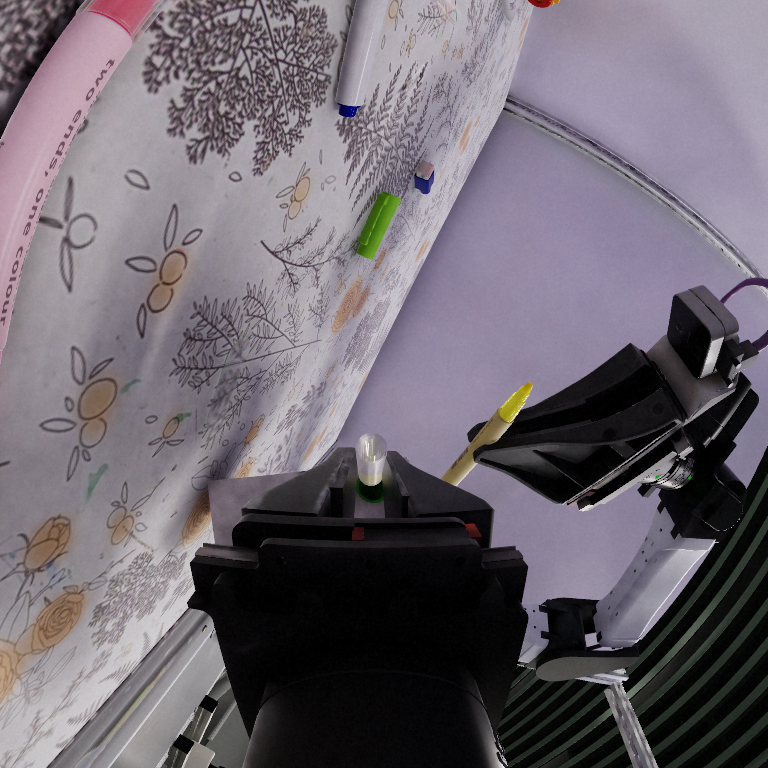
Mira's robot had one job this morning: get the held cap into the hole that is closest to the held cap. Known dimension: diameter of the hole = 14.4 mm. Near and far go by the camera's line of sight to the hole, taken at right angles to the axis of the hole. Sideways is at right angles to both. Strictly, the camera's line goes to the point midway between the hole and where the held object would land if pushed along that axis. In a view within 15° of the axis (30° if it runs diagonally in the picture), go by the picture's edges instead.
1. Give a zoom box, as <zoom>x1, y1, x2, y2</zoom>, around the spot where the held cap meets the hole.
<zoom>330, 420, 450, 540</zoom>
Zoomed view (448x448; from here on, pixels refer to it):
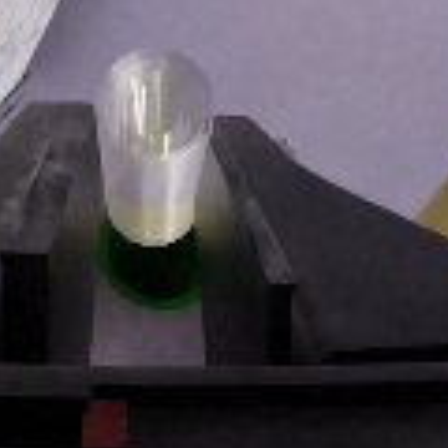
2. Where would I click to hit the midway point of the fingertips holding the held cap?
(149, 219)
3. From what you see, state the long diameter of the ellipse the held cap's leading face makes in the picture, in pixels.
92 px
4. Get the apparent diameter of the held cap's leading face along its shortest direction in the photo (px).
87 px
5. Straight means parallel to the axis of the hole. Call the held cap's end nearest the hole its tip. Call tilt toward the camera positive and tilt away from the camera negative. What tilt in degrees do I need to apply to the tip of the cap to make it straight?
+17°
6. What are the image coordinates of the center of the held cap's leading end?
(152, 202)
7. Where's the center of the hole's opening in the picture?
(157, 253)
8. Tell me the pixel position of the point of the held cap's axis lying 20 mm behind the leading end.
(153, 156)
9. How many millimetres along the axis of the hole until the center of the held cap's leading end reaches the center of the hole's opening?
10 mm
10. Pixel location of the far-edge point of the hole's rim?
(179, 215)
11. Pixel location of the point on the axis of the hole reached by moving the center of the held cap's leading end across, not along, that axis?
(176, 223)
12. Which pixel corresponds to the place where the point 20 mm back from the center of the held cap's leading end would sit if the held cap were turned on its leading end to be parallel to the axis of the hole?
(195, 129)
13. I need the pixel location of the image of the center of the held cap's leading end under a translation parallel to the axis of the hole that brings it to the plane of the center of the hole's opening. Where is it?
(134, 232)
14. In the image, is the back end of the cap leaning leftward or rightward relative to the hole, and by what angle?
Leftward, 7°
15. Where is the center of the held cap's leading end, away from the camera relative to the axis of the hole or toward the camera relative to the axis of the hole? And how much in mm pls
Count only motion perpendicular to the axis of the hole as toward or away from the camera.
away, 1 mm
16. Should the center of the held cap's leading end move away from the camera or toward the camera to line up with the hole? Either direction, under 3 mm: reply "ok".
ok
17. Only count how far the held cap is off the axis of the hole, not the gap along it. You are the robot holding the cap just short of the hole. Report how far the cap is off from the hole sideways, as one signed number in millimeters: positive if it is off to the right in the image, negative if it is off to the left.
-4 mm
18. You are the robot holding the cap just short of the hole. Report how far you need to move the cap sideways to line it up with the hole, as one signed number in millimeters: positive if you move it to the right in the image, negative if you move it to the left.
+4 mm
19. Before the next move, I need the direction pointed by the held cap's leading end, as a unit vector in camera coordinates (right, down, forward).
[-0.04, 0.49, 0.87]
